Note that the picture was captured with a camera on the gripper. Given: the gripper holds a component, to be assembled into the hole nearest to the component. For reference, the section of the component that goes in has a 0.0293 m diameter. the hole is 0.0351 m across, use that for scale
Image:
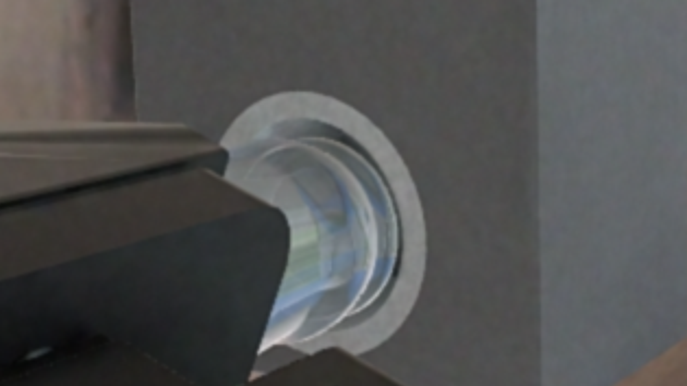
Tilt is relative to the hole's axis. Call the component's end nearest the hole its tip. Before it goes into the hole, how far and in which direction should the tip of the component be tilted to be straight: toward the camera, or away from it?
5° toward the camera
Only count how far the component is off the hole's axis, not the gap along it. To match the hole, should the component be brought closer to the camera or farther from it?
Farther
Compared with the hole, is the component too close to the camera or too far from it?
Too close
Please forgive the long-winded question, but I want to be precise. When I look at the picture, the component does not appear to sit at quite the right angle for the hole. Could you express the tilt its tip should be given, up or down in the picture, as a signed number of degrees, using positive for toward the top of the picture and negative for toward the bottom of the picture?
+3°
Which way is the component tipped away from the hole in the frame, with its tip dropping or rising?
dropping
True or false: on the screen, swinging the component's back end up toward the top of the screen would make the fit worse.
True
